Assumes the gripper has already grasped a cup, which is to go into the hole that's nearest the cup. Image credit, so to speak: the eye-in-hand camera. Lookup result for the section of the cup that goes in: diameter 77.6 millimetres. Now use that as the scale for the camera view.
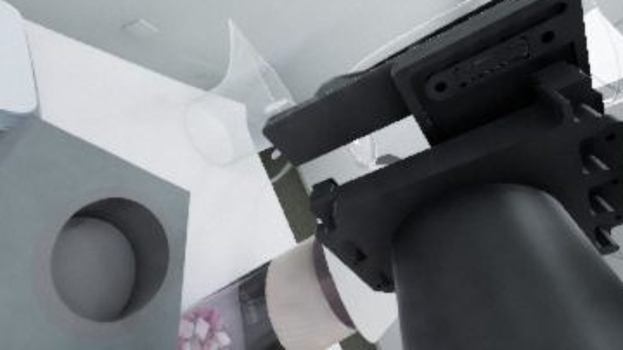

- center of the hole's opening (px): (121,252)
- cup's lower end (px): (351,127)
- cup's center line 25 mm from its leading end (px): (382,114)
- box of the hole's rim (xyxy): [51, 197, 169, 322]
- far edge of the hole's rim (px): (164,229)
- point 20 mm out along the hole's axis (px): (148,237)
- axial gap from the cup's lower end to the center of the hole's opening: 177 mm
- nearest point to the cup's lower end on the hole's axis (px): (350,127)
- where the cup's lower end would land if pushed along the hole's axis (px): (121,253)
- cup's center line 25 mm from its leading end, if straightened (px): (381,111)
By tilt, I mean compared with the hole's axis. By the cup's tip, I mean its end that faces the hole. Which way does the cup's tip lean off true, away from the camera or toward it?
Away
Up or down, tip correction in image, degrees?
Down 5°
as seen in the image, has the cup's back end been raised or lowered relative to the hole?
it's been lowered.
